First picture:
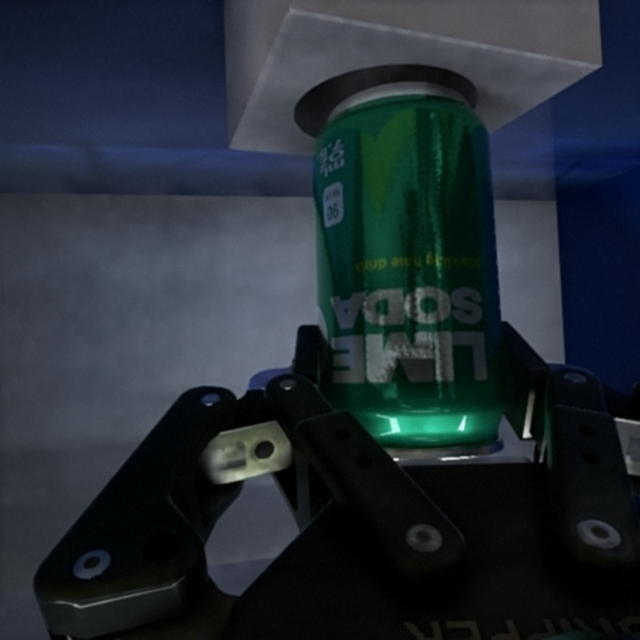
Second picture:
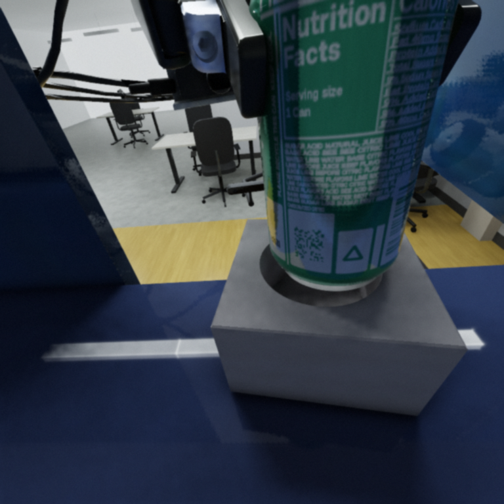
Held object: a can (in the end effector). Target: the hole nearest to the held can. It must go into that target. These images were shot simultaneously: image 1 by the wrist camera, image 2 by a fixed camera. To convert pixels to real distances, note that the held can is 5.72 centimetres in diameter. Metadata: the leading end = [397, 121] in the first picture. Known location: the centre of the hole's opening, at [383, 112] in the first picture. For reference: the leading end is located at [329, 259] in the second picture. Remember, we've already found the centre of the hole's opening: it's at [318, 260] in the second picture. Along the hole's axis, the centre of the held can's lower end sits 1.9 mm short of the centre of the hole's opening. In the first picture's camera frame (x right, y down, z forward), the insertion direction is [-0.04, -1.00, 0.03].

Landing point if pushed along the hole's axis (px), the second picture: [329, 262]
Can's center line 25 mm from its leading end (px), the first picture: [400, 193]
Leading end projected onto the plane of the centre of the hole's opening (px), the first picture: [396, 115]

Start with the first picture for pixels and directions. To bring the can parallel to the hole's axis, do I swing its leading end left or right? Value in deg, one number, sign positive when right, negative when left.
0

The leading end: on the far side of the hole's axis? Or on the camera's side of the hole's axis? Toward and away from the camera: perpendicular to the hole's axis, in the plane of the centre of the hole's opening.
Far side

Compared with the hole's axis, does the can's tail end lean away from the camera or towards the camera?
Towards

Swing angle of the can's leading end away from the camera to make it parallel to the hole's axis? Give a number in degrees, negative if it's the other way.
-5
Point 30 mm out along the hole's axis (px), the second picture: [322, 207]
